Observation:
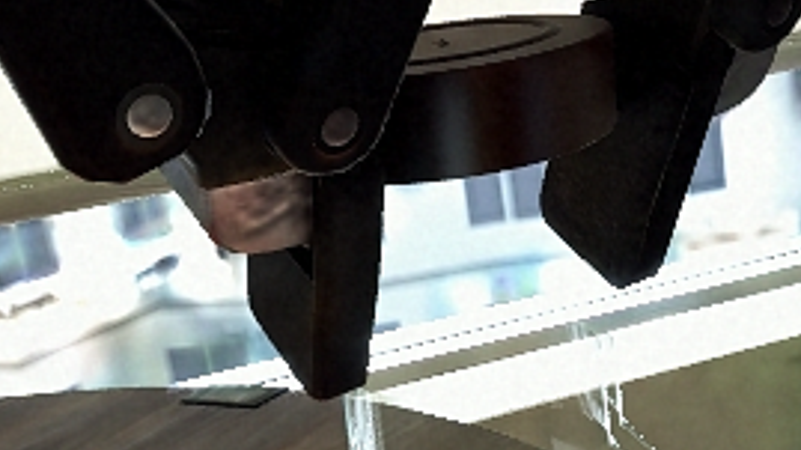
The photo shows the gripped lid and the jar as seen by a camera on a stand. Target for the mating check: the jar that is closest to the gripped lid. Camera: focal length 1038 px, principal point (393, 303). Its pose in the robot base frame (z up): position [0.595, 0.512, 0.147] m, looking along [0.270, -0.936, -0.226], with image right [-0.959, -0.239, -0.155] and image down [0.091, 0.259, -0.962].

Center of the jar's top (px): (474, 355)
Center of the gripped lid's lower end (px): (448, 137)
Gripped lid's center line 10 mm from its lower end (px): (439, 61)
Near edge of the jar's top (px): (480, 400)
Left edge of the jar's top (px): (337, 374)
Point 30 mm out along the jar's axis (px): (443, 140)
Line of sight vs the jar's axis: 73 degrees
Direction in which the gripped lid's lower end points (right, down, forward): [0.14, 0.92, 0.37]
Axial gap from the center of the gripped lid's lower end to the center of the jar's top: 30.3 mm
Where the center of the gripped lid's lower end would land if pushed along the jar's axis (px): (479, 354)
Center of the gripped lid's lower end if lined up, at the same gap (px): (442, 138)
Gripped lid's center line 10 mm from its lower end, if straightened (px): (437, 60)

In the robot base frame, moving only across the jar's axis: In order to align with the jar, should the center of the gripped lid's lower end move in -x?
No

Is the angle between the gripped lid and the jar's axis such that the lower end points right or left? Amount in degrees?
Left, 1 degree

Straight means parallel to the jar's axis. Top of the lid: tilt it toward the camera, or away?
Away

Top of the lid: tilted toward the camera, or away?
Toward

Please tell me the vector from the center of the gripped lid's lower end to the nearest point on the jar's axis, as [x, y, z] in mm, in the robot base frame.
[0.7, 0.3, 0.0]

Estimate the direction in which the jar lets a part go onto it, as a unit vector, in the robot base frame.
[0.00, 0.00, -1.00]
